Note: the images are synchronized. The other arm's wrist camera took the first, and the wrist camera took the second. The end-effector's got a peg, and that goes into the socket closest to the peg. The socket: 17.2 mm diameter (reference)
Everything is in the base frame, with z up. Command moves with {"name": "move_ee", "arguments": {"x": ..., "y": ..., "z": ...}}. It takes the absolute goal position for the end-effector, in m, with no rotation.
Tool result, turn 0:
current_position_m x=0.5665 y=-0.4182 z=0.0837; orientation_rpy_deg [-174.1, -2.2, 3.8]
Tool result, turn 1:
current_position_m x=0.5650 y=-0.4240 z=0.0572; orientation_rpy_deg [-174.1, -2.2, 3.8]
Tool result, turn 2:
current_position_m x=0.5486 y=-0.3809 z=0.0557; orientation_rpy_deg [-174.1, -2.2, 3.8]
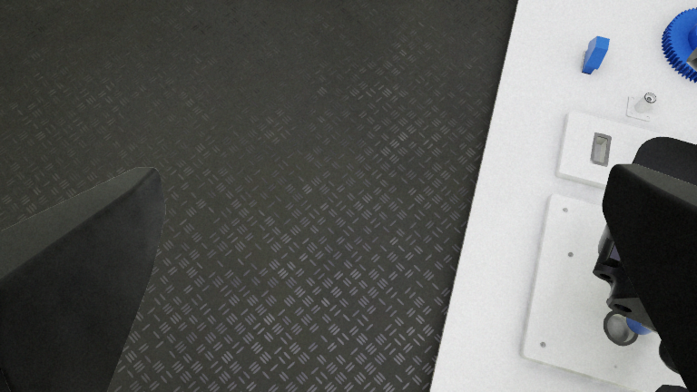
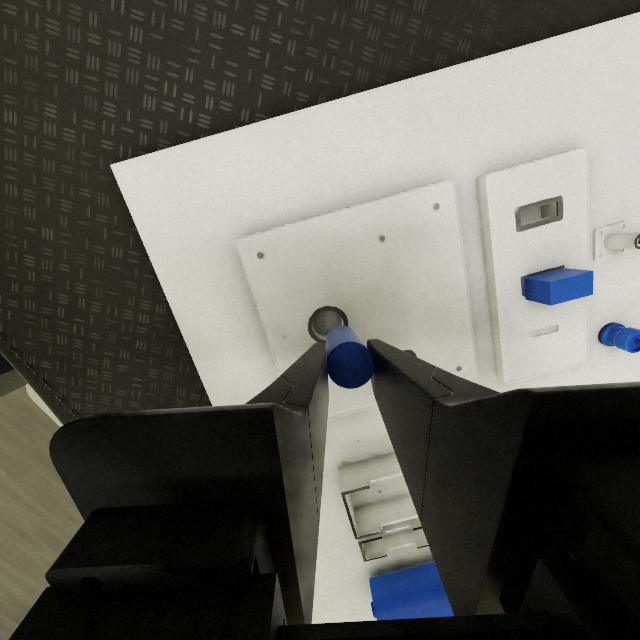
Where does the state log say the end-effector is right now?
x=0.5486 y=-0.3809 z=0.0557
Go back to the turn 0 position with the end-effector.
{"name": "move_ee", "arguments": {"x": 0.5665, "y": -0.4182, "z": 0.0837}}
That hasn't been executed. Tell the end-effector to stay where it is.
{"name": "move_ee", "arguments": {"x": 0.5486, "y": -0.3809, "z": 0.0557}}
